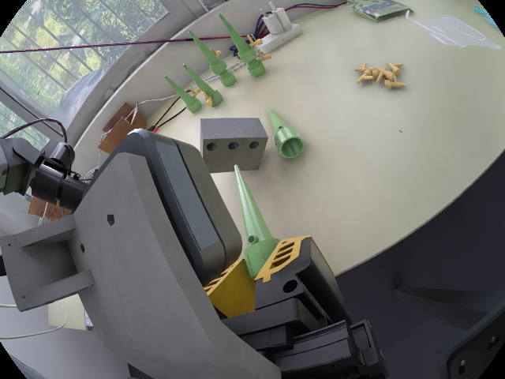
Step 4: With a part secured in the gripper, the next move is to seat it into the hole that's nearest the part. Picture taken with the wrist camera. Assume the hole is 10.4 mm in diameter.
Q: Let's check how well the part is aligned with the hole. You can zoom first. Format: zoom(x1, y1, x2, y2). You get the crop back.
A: zoom(200, 110, 300, 210)
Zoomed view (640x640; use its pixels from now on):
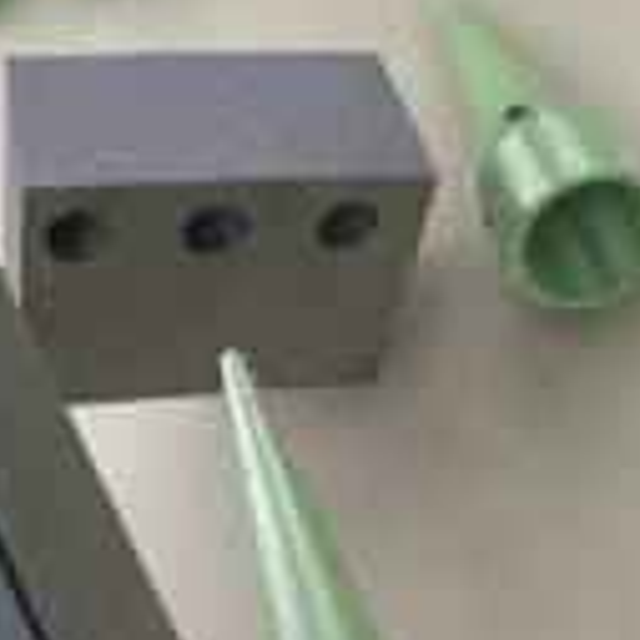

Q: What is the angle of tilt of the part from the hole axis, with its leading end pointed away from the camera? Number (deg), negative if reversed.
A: -1

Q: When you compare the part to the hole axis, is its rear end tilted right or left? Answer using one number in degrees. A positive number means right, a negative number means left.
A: 1

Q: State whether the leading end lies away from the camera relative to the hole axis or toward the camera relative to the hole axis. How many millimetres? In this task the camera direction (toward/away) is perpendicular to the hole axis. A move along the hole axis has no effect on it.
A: Away, 2 mm

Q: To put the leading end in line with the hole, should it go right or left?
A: Right

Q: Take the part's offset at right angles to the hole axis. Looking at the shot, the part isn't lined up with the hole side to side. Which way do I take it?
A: Right

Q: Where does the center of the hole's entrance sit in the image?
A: [214, 230]

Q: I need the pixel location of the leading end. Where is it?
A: [230, 354]

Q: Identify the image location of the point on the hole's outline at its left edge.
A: [183, 239]

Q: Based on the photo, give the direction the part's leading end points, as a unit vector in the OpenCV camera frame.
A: [-0.28, -0.79, 0.55]

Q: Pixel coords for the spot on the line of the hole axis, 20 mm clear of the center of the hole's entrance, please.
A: [240, 315]

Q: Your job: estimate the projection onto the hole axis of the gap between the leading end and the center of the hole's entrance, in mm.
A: 26 mm

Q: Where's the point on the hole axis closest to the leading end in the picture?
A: [247, 341]

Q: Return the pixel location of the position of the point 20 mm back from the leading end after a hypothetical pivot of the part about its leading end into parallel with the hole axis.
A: [259, 456]

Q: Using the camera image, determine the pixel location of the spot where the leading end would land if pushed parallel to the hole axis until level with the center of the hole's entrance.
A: [198, 242]
